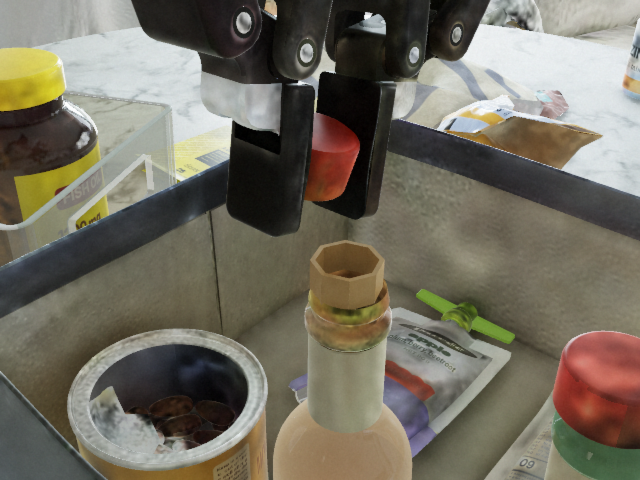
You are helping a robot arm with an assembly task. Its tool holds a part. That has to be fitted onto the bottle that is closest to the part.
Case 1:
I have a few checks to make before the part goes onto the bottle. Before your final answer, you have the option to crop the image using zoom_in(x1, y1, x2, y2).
zoom_in(160, 60, 440, 340)
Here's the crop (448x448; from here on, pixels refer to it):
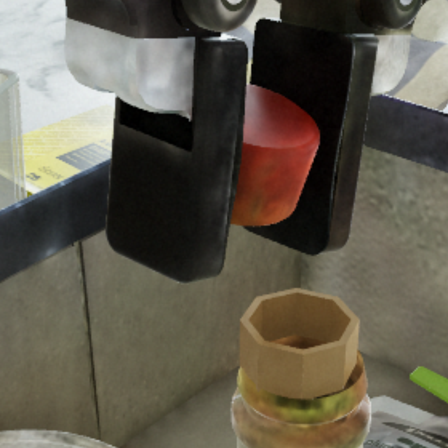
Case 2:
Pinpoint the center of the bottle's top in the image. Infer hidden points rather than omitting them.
[299, 320]
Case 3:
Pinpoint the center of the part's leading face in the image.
[227, 185]
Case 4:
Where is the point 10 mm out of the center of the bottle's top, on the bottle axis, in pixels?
[301, 272]
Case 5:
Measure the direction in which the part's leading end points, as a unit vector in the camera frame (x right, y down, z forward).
[-0.28, 0.81, 0.52]
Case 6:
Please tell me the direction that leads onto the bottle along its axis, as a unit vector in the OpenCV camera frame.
[-0.02, 0.85, 0.53]
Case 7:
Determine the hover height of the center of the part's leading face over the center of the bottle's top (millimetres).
26.9 mm
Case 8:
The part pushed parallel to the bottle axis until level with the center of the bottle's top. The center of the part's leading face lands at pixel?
[226, 320]
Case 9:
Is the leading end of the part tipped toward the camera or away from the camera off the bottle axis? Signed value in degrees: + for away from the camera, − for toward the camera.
0
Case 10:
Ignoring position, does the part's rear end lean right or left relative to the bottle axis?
right
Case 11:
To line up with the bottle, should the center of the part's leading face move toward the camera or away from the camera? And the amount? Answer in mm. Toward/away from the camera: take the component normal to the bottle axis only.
away, 0.5 mm
